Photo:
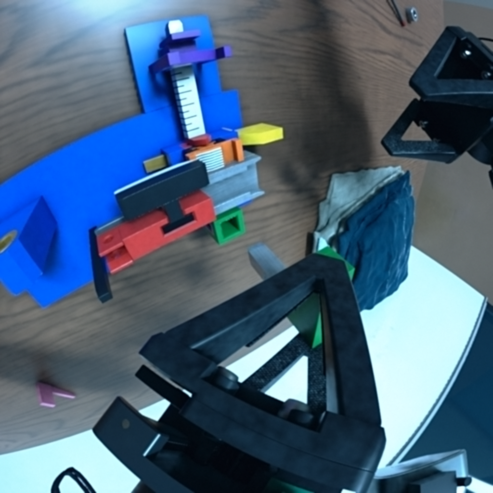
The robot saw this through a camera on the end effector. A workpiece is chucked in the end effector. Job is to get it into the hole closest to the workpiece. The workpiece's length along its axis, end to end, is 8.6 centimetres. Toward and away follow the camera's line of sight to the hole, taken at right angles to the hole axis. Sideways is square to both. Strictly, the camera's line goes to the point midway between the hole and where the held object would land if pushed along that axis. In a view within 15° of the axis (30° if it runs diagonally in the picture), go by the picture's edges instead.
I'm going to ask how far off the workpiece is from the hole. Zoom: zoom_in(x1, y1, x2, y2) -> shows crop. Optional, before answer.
zoom_in(190, 190, 290, 290)
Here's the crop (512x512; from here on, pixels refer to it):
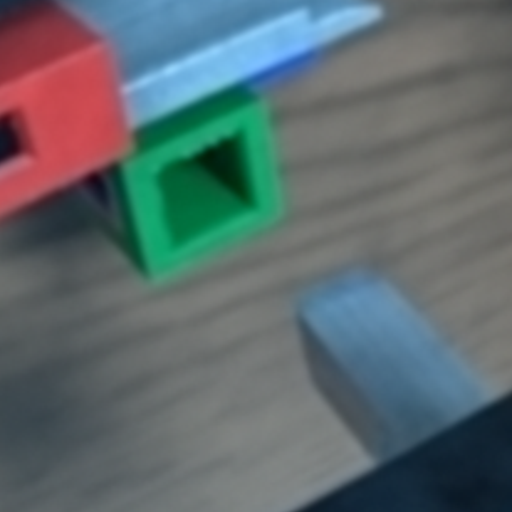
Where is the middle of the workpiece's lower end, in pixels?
(328, 310)
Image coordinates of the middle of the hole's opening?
(206, 192)
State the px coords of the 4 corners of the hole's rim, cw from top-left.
(153, 173), (242, 130), (256, 211), (172, 254)
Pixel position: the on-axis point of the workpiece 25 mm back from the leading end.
(415, 411)
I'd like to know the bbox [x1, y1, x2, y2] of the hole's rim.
[153, 130, 256, 254]
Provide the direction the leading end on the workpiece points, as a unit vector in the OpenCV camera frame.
[-0.46, -0.55, 0.70]
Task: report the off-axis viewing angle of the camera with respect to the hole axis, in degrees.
42.5 degrees
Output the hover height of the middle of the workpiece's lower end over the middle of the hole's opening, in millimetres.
27.4 mm
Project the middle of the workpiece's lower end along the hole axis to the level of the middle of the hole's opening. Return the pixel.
(233, 224)
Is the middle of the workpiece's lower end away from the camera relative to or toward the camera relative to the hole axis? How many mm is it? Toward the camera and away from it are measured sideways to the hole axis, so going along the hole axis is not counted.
away, 9.2 mm
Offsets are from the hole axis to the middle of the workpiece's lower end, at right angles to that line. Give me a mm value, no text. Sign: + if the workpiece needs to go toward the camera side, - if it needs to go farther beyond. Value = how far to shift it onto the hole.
9.2
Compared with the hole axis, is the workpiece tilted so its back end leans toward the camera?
yes
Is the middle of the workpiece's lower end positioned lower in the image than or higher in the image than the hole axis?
lower
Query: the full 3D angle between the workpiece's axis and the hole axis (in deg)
6.1 degrees
